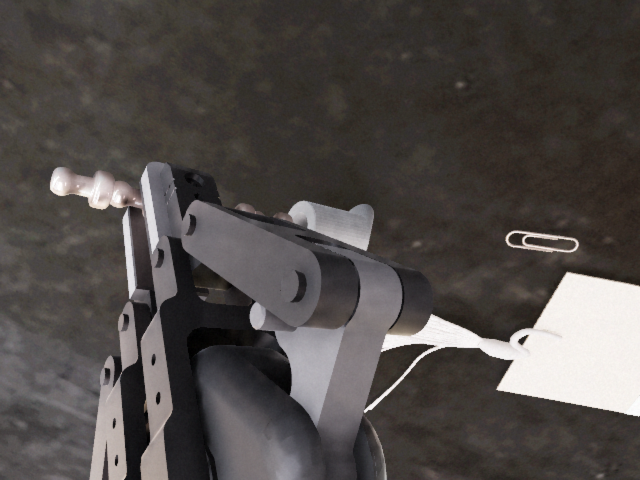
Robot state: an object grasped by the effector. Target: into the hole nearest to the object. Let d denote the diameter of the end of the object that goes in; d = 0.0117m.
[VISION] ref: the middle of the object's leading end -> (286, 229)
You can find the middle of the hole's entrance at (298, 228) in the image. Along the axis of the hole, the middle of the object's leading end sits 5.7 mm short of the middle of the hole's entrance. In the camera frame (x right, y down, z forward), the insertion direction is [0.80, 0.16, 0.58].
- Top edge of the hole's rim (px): (301, 212)
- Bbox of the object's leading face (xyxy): [278, 214, 295, 244]
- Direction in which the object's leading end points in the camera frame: [0.80, 0.17, 0.57]
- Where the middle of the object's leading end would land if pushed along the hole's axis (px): (299, 231)
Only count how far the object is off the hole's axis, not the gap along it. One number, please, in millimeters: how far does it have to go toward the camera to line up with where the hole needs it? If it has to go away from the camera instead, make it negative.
-1.1 mm
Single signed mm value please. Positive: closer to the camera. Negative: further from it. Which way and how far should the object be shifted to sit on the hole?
-1.1
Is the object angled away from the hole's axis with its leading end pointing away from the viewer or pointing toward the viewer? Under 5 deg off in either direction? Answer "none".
none
